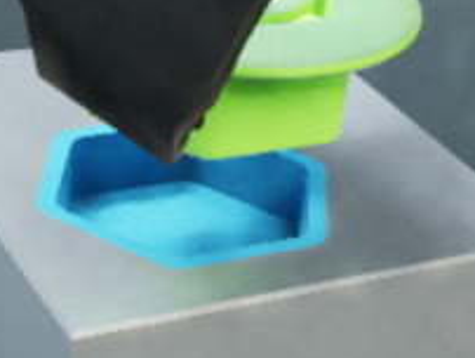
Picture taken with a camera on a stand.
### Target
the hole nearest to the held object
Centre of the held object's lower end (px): (213, 97)
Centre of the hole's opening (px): (186, 184)
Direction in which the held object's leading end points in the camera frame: [-0.12, 0.87, 0.47]

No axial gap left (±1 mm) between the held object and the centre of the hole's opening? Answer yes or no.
No
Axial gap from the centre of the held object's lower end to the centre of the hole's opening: 11.4 mm
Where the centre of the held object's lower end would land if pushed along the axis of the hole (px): (201, 200)

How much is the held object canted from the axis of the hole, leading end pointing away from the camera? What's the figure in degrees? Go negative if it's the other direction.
-0.7

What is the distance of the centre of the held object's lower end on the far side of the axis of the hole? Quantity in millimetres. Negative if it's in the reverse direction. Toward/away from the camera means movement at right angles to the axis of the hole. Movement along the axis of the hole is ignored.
-2.8

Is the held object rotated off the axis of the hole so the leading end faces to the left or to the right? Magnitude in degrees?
Right, 0.3 degrees
